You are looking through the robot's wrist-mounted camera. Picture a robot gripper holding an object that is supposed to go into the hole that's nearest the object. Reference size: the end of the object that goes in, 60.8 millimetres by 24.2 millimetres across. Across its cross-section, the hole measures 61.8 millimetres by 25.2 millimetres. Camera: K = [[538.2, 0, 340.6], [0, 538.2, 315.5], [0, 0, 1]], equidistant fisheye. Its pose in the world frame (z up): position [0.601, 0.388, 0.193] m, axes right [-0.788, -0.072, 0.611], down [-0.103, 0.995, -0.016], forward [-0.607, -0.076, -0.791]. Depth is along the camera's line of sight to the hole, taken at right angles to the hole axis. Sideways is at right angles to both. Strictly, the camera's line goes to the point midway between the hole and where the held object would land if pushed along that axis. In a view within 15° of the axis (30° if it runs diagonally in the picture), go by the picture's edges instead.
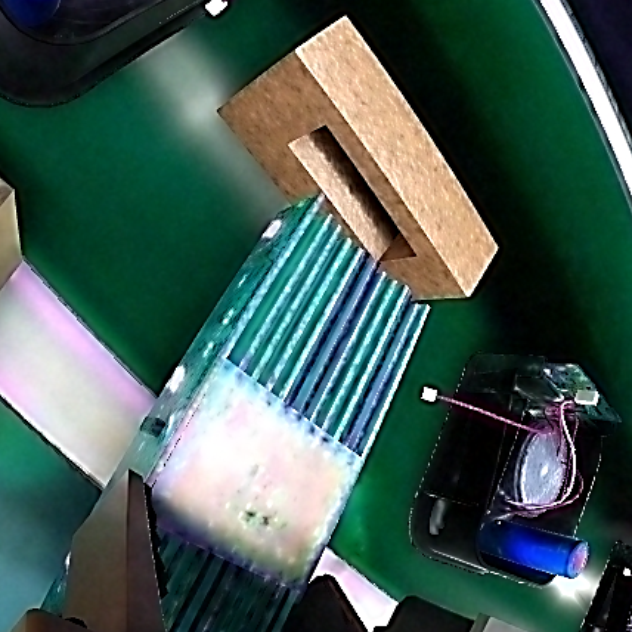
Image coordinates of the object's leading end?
(358,258)

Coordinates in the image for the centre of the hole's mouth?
(353,199)

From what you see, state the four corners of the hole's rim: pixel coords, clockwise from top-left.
(287,144), (325,124), (419,256), (376,262)

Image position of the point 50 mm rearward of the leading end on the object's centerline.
(295,377)

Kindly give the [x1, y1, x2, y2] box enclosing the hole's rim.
[287, 124, 419, 262]

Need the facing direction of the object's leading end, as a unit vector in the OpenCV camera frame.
[0.41, -0.79, 0.45]

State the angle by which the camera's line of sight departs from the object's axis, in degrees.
57°

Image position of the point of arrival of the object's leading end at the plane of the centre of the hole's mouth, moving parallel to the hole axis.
(389,220)

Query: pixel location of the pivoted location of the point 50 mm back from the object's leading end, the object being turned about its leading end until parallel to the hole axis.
(273,364)

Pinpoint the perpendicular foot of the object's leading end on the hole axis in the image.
(321,235)

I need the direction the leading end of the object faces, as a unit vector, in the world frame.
[-0.51, -0.85, -0.10]

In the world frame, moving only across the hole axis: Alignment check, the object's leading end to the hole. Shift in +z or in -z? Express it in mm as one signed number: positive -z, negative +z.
+9.9

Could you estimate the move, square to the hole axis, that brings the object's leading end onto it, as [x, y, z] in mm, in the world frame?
[9.9, -7.9, -9.9]

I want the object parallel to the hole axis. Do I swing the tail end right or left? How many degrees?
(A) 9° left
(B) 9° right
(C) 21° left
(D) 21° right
A
